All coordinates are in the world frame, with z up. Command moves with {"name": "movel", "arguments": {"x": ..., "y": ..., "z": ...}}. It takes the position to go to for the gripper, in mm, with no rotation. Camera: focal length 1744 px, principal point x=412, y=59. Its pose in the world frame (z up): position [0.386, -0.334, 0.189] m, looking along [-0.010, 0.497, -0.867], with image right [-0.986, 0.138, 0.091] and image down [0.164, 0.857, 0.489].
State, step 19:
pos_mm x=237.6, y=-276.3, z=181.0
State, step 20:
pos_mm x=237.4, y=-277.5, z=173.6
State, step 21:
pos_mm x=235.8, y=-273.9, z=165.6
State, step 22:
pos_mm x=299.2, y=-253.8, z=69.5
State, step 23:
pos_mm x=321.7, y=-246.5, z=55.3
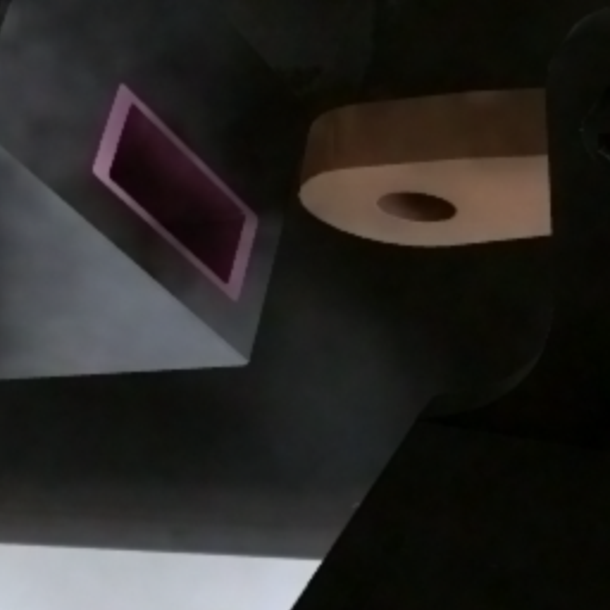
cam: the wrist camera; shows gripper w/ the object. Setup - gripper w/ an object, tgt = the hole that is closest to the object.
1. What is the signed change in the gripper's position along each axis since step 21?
x=85.9, y=27.4, z=-110.3
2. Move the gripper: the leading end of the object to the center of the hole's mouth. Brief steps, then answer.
Now at x=321.7, y=-246.5, z=55.3
Move by x=15.0, y=-5.4, z=5.5
x: 321.7 + 15.0 = 336.7
y: -246.5 - 5.4 = -251.9
z: 55.3 + 5.5 = 60.8
So: {"name": "movel", "arguments": {"x": 336.7, "y": -251.9, "z": 60.8}}
